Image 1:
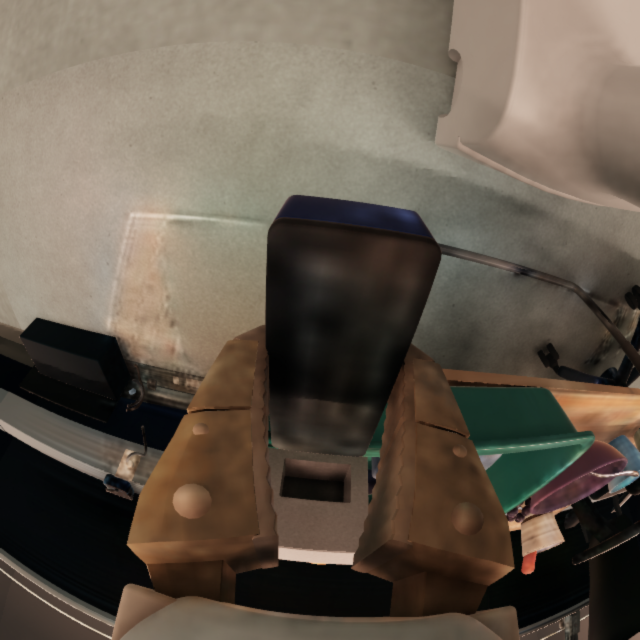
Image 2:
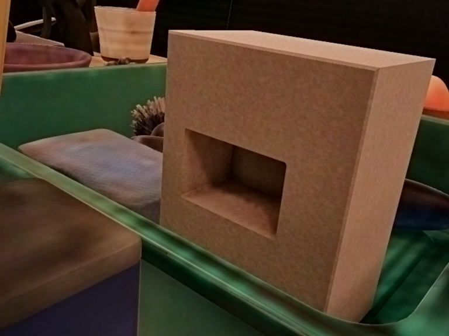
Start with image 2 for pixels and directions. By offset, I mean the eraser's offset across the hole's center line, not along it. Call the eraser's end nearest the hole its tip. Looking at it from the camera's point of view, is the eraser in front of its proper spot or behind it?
front

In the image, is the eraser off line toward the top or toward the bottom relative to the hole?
Toward the bottom
